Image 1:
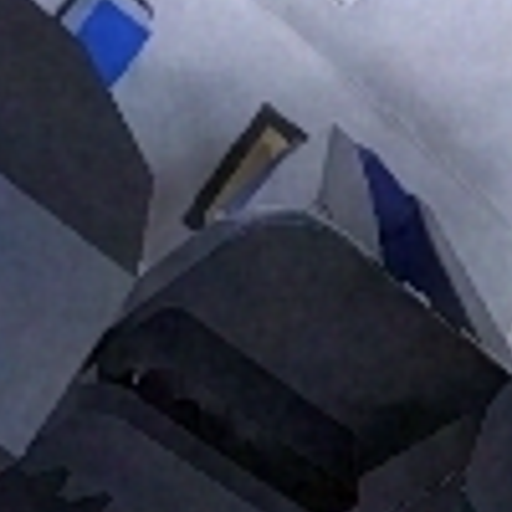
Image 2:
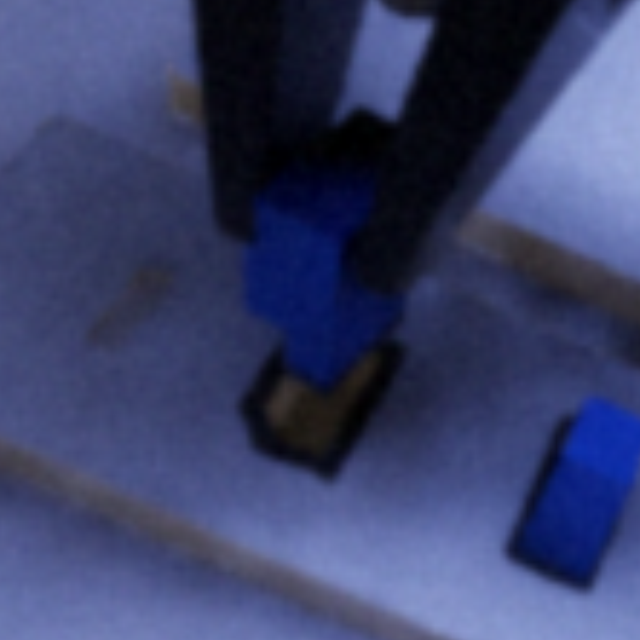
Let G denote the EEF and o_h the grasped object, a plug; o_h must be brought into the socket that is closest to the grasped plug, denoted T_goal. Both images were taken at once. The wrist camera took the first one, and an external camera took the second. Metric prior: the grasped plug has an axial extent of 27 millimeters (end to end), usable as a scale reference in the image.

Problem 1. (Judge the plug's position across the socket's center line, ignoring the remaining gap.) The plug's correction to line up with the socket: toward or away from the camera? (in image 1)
Away
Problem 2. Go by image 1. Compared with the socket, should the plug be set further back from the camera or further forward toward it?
Further back
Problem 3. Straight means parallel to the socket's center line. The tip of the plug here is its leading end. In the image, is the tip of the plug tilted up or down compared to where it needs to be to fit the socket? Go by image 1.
up
